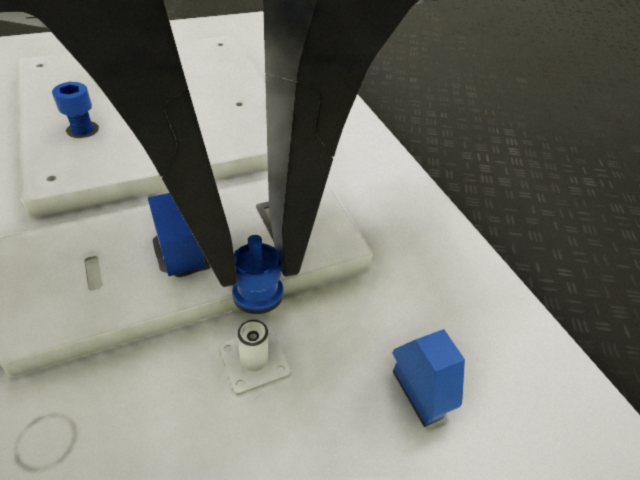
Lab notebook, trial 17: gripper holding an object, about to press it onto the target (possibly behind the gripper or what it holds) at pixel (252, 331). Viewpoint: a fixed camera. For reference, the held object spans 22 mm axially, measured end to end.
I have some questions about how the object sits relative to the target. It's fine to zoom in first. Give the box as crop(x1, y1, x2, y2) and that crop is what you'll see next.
crop(120, 190, 300, 370)
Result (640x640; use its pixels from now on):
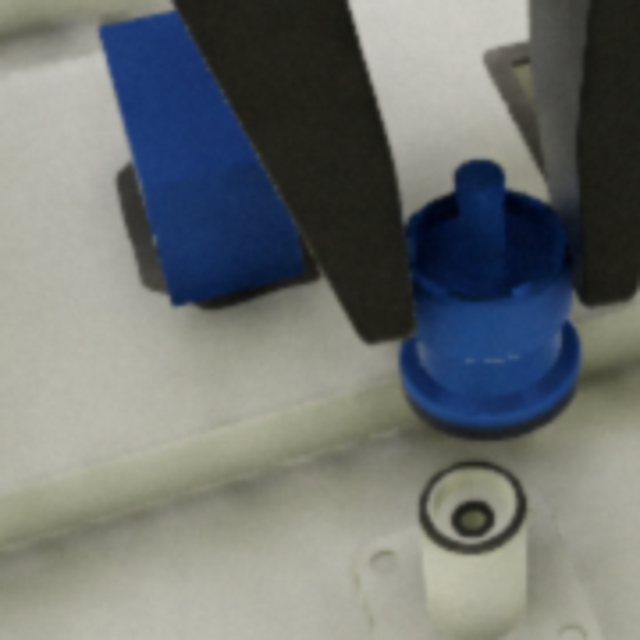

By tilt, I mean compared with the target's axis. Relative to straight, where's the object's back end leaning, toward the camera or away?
It's leaning away from the camera.

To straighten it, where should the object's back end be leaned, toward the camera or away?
It should be leaned toward the camera.

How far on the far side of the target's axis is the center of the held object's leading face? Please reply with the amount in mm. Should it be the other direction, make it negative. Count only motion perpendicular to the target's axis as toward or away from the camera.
11
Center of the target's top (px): x=472, y=503
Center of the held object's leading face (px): x=491, y=375
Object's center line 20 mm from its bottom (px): x=480, y=194
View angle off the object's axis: 42°
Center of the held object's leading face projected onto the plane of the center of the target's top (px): x=492, y=387
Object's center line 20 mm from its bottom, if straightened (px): x=486, y=214
